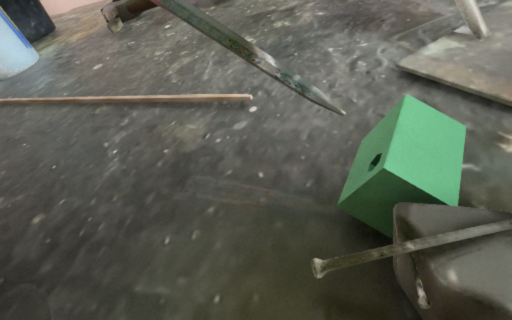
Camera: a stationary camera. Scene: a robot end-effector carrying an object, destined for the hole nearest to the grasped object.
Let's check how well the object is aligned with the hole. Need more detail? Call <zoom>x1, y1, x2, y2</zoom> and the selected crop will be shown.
<zoom>250, 50, 470, 270</zoom>
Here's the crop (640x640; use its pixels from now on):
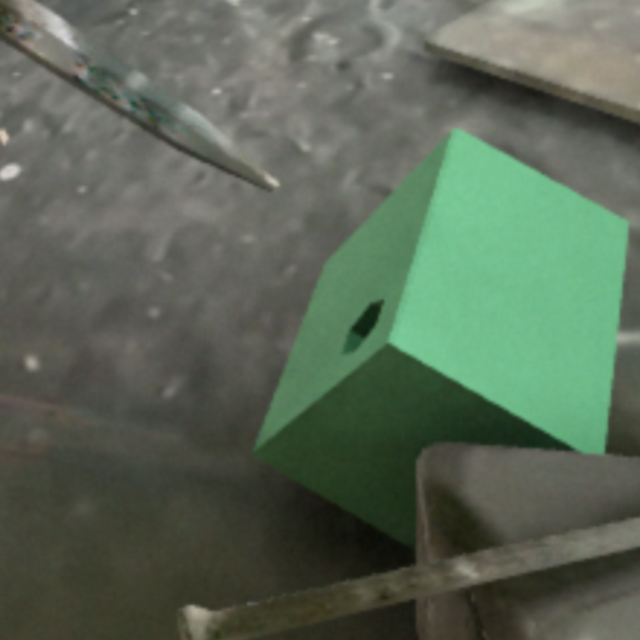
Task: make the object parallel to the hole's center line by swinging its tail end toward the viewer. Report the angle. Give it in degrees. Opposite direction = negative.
5
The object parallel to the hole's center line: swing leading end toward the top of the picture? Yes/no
yes
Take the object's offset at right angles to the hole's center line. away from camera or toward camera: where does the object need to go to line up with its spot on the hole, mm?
toward camera, 3.3 mm
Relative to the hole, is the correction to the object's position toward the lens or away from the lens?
Toward the lens
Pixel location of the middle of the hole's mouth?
(362, 327)
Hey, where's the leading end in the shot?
(275, 188)
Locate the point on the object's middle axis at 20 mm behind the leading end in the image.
(132, 96)
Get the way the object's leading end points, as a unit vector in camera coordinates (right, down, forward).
[0.82, 0.57, -0.12]
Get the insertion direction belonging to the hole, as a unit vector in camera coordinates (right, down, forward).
[0.86, 0.50, -0.06]
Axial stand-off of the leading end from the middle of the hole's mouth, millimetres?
16.2 mm
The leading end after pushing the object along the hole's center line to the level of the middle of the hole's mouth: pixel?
(399, 257)
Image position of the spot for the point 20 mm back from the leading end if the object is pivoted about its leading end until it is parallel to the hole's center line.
(125, 104)
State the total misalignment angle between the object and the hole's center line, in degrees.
6
